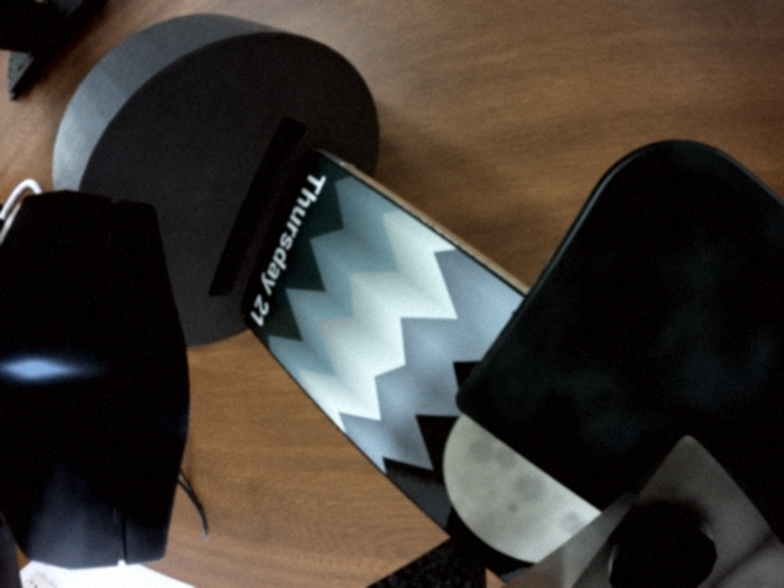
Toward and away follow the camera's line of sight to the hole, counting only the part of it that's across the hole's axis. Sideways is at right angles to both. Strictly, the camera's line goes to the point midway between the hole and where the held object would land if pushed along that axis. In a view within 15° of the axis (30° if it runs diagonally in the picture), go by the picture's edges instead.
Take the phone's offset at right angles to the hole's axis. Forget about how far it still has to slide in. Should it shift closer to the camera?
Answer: Yes
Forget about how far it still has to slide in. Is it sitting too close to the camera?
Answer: No
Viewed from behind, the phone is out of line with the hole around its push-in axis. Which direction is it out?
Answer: Counterclockwise
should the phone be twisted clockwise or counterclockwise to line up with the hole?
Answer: clockwise
